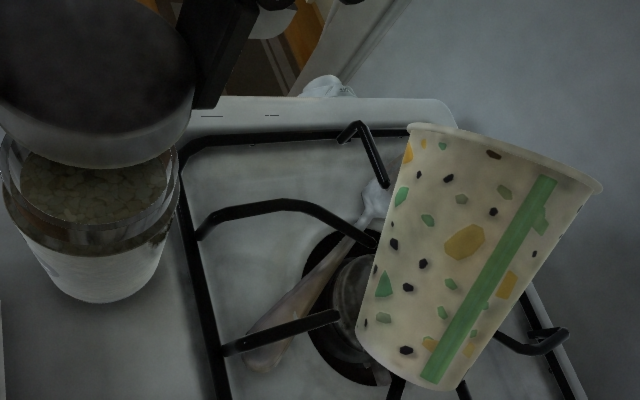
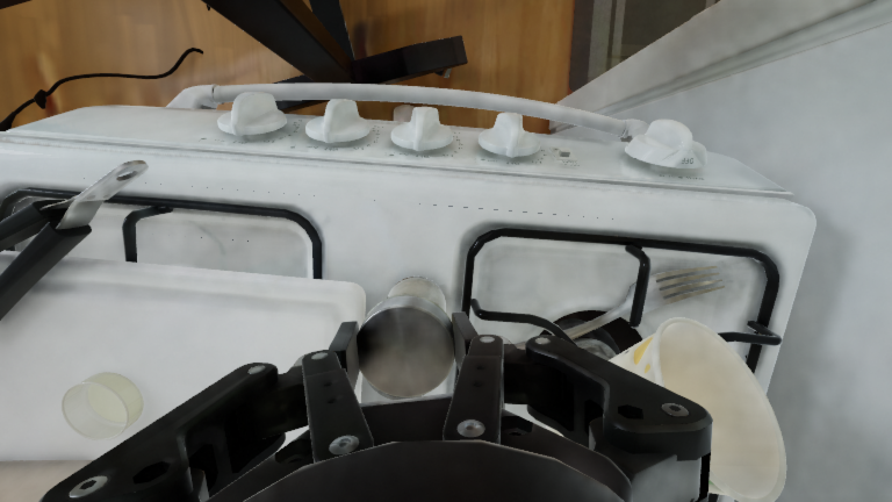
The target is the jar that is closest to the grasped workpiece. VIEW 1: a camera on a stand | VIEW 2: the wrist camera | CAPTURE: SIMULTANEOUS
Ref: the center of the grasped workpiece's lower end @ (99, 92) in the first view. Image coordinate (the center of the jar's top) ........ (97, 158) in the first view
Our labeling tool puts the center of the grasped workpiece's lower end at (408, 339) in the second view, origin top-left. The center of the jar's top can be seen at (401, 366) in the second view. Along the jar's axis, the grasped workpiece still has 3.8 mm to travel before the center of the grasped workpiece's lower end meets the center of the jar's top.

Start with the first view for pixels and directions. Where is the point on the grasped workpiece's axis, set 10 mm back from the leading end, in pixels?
(97, 65)
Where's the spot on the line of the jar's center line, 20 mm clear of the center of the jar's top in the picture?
(92, 111)
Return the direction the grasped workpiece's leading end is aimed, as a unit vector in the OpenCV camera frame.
[-0.42, 0.40, 0.81]
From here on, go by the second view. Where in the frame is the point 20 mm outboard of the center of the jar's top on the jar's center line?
(395, 390)
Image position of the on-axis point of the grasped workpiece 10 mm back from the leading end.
(405, 349)
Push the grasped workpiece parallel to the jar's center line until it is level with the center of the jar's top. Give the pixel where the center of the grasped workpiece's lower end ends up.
(408, 335)
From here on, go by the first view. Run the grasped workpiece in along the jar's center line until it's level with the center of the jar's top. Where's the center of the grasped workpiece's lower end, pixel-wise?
(100, 101)
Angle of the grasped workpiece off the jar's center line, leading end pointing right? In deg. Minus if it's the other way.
1
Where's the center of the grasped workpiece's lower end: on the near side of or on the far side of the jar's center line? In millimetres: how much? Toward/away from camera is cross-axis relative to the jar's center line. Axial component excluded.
17.2 mm to the far side
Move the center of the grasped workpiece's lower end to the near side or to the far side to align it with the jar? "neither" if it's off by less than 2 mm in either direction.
near side
